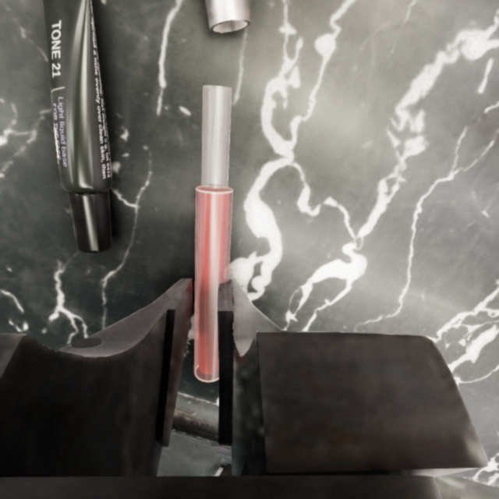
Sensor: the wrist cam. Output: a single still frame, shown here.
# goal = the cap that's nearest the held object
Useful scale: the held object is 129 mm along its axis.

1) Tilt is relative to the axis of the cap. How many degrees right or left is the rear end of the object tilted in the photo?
12° left.

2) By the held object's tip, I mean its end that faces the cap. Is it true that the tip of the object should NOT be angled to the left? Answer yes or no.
no

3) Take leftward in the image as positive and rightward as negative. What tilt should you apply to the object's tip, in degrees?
12°

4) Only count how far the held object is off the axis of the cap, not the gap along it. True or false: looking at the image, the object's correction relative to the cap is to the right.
True

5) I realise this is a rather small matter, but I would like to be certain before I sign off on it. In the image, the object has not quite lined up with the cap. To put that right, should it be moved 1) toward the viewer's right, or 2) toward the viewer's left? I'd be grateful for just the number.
1

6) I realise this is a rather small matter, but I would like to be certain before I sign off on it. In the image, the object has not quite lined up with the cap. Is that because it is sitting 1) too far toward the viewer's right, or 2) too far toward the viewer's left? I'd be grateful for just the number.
2
